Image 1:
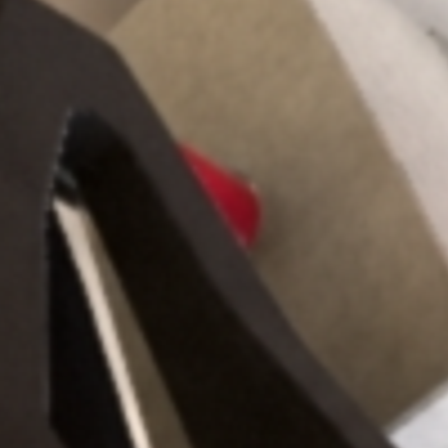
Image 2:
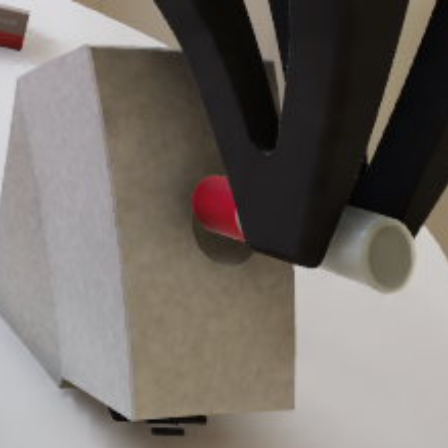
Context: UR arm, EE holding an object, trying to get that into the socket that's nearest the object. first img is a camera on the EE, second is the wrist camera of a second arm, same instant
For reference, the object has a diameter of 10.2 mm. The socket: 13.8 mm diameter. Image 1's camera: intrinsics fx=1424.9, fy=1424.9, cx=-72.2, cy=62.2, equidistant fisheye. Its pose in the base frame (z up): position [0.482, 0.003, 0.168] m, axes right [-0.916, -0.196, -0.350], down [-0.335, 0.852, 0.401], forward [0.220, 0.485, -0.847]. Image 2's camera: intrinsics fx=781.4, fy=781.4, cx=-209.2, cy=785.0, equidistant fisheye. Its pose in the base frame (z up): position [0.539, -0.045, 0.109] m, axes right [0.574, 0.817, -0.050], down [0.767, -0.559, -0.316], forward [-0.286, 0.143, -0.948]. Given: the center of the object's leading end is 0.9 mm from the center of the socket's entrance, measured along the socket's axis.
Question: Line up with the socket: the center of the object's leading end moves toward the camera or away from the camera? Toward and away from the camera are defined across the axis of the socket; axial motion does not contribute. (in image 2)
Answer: Away

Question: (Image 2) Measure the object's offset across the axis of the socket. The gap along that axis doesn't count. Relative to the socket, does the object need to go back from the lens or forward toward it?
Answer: Back from the lens, 3.2 mm.

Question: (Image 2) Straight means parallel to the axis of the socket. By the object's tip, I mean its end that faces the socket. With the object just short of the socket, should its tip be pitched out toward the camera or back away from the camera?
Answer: Back away from the camera

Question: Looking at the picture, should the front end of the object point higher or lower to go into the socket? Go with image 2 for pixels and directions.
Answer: lower
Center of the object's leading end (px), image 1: (232, 237)
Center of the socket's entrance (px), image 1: (204, 226)
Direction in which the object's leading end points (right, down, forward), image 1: [0.79, 0.46, 0.40]
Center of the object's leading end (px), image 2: (212, 202)
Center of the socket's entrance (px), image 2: (226, 227)
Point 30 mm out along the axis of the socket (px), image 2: (331, 244)
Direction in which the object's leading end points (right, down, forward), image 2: [-0.08, -0.71, 0.70]
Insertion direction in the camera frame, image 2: [-0.03, -0.65, 0.76]
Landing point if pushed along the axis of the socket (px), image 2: (210, 202)
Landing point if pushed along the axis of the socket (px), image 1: (237, 240)
